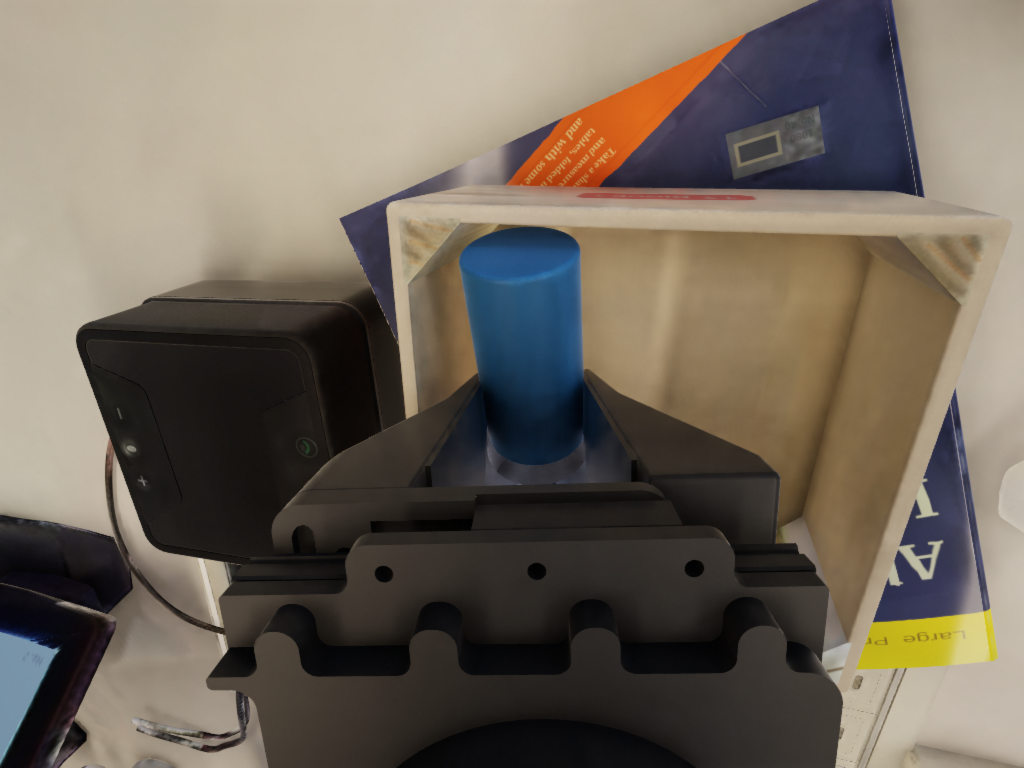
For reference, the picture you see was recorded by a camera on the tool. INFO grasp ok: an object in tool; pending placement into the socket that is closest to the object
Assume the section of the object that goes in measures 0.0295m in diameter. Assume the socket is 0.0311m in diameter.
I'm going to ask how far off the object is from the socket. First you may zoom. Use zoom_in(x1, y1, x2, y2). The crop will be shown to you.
zoom_in(340, 140, 700, 500)
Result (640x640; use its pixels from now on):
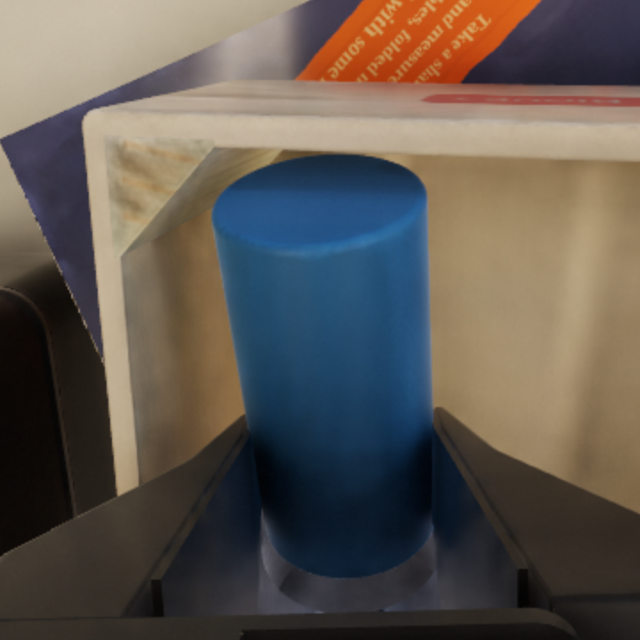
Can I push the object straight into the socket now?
Not yet. Tilt the object's tail end 3.7° closer to the camera, pivoting on its leading end. Shift the object 3.1 mm closer to the camera. Then push it straight in.
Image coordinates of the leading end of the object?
[350, 519]
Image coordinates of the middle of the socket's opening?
[351, 541]
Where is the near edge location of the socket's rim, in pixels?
[359, 614]
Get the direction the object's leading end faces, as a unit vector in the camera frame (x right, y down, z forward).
[0.10, 0.78, 0.62]
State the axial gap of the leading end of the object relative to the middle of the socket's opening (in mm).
2.4
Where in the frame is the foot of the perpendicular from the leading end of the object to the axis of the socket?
[350, 532]
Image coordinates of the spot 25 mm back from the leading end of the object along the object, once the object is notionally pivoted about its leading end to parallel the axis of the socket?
[338, 410]
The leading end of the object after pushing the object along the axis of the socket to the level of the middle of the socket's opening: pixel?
[351, 528]
